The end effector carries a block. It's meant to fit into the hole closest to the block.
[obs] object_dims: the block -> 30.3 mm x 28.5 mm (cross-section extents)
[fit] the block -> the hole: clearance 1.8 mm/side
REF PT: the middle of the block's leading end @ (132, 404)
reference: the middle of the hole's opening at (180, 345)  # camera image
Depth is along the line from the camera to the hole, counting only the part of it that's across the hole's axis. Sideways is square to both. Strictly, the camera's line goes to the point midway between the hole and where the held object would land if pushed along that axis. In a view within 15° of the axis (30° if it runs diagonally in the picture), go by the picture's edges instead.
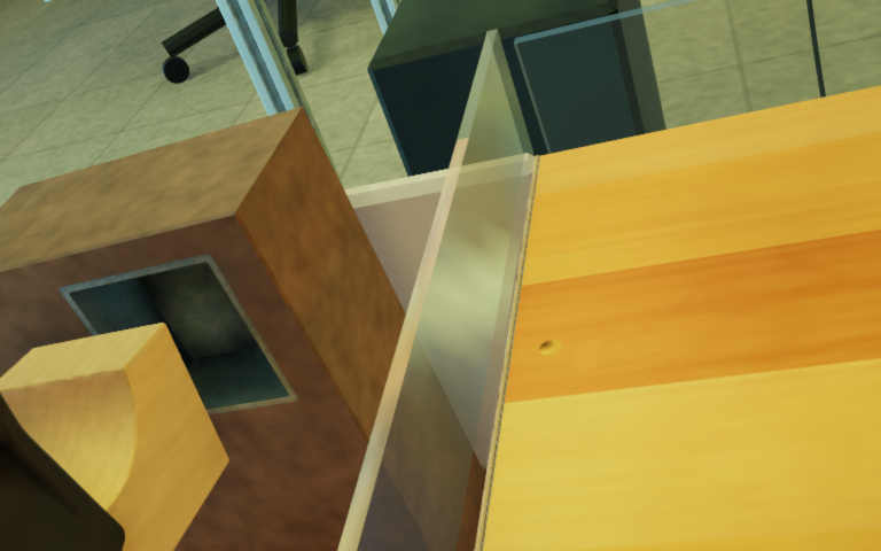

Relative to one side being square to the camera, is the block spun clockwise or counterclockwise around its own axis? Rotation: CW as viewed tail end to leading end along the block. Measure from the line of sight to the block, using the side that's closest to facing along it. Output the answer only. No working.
clockwise
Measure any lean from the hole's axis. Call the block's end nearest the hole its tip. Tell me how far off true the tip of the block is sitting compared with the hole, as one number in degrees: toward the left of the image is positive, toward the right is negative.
-6.0°
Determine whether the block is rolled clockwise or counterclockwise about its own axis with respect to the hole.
clockwise
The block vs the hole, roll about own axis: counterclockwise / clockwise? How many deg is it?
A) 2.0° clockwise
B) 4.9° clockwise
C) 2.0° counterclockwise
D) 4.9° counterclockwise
A
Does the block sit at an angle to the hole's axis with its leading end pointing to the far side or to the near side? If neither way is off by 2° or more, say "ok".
far side
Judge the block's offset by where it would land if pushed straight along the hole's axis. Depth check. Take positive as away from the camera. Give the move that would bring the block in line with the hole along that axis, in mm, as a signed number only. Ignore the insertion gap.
-4
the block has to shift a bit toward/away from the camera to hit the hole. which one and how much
toward, 4 mm
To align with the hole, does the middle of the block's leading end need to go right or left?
right
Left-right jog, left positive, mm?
-2 mm
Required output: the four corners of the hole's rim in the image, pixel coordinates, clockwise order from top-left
(67, 292), (207, 261), (290, 396), (158, 417)
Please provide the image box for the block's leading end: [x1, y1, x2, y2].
[32, 320, 231, 479]
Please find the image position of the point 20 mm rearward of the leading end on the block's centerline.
(76, 472)
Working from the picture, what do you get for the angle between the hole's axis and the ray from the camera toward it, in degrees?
48.9°
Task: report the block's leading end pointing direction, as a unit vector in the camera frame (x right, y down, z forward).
[0.19, -0.45, 0.88]
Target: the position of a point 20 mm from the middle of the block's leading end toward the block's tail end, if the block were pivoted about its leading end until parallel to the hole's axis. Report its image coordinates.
(81, 488)
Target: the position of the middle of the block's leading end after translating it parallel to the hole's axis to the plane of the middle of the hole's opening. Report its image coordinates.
(165, 351)
